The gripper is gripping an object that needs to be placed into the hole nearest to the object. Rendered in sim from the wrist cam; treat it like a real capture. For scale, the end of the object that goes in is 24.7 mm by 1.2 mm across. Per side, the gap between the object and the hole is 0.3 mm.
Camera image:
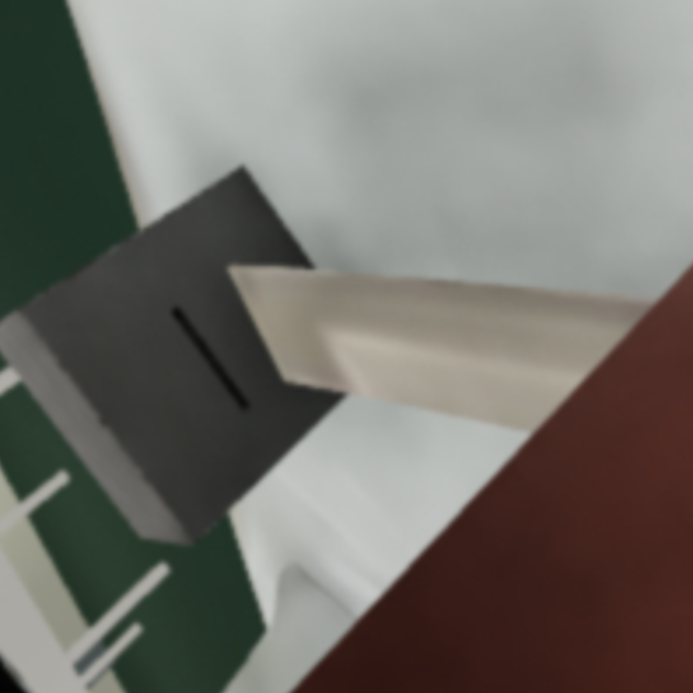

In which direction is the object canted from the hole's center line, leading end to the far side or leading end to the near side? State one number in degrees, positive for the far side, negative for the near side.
-4

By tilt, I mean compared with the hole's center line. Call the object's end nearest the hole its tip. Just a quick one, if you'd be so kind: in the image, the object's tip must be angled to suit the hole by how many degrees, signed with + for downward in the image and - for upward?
+13°

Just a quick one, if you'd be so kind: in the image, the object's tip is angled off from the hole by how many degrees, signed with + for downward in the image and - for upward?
-13°

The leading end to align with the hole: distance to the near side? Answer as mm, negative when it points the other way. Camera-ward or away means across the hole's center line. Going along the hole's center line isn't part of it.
3.4

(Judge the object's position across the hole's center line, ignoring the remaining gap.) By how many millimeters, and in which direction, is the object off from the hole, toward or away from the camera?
3.4 mm away from the camera

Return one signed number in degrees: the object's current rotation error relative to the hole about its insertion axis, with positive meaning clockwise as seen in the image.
4

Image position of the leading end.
[257, 323]

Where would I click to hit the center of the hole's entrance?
[211, 359]

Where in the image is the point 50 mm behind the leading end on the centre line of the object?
[429, 344]

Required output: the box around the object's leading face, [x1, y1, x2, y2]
[227, 265, 286, 380]

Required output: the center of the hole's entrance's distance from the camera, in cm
18.6 cm

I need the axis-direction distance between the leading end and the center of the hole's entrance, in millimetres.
18.0 mm

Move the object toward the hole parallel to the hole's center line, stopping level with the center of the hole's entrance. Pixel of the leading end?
[222, 335]

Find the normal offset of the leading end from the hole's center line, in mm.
5.2 mm
